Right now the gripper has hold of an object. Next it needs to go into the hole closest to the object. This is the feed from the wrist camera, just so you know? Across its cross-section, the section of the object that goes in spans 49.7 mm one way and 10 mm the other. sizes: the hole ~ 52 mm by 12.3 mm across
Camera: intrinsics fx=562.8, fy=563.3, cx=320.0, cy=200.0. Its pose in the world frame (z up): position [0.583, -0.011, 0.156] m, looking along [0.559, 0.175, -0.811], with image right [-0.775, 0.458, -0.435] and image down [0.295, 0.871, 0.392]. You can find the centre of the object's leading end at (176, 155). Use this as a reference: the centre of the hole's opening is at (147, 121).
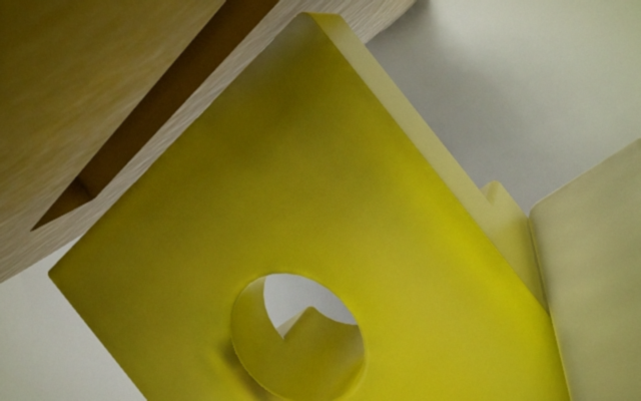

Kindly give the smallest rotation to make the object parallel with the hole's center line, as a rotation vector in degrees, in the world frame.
[-2, 0, -3]
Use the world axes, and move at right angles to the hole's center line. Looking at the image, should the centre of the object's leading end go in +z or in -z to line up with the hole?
-z
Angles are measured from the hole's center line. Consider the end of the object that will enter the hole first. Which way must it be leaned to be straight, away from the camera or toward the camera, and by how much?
Toward the camera, 4°
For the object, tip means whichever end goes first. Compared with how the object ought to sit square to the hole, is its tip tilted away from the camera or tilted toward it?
Away from the camera
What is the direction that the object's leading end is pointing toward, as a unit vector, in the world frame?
[0.25, -0.97, -0.03]
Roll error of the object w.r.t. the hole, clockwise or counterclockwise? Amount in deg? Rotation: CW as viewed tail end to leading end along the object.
Clockwise, 9 degrees
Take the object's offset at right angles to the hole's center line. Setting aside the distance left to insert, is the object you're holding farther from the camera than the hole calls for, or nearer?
Nearer
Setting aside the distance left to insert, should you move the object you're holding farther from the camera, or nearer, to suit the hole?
Farther
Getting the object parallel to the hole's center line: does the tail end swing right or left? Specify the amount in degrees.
Left, 1 degree
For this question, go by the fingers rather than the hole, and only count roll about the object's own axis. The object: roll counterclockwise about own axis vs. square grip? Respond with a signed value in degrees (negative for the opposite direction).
0
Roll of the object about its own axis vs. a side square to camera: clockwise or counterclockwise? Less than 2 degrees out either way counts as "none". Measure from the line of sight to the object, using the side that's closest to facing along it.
Counterclockwise
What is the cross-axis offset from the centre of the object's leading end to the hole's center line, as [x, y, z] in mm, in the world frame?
[2.0, 0.4, -1.6]
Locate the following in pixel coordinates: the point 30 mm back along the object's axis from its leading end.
(332, 351)
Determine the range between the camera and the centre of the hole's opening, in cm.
7.3 cm
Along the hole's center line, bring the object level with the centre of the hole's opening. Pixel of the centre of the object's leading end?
(146, 116)
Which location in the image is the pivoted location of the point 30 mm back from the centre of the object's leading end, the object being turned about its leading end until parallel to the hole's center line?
(327, 350)
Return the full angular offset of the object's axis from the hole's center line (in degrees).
4 degrees
